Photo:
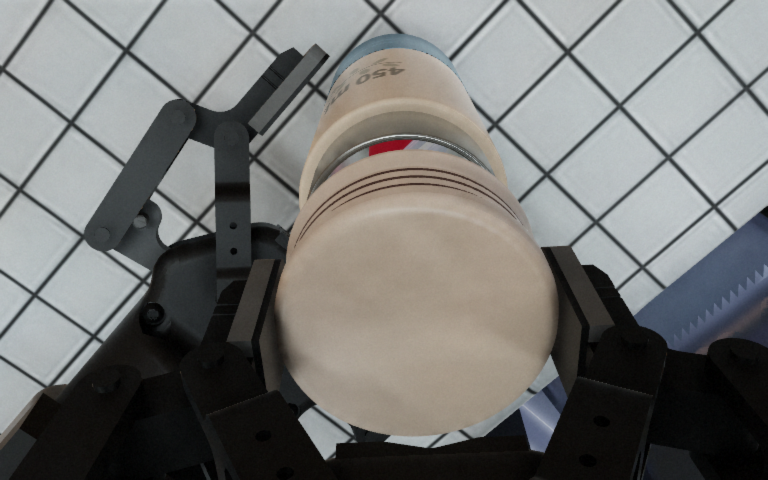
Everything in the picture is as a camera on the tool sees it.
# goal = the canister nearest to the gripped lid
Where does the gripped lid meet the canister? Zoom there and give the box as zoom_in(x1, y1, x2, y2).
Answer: zoom_in(170, 0, 570, 400)
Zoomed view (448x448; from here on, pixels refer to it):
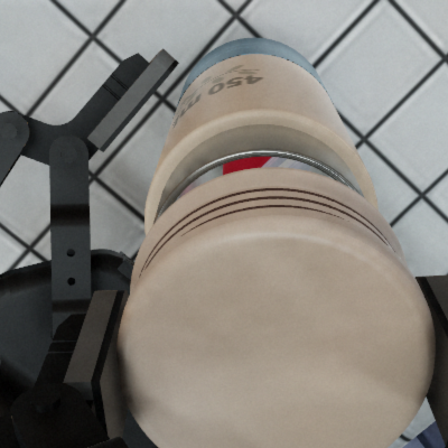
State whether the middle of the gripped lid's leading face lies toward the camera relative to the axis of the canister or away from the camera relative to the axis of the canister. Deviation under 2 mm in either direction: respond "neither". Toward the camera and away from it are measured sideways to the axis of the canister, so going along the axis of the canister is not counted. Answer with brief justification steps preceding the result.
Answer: Leading end at (269, 297), canister at (264, 262)
Gap along the axis ≈ 10.6 mm
Pushed straight on, it lands at (268, 279)
Its miss has a component of 16.8 px away from the camera
Scale that way ≈ 3.74 px/mm
Offset = 16.8 / 3.74 = 4.5 mm
=> away
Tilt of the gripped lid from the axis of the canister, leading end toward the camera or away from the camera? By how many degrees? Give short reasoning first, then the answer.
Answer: If it were straight, the gripped lid would be seen about 26° from end-on
It's seen about 29° from end-on
Its tail end leans 29 - 26 = 3° away from the camera, so its leading end points toward the camera
=> 3° toward
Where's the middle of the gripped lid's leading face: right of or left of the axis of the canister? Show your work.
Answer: Leading end at (269, 297), canister at (264, 262)
Gap along the axis ≈ 10.6 mm
Pushed straight on, it lands at (268, 279)
Its miss has a component of 2.7 px right
Scale that way ≈ 4.08 px/mm
Offset = 2.7 / 4.08 = 0.7 mm
=> right
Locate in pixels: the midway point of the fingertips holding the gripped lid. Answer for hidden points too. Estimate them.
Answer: (271, 320)
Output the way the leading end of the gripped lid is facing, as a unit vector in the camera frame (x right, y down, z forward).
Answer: [-0.02, -0.45, 0.89]
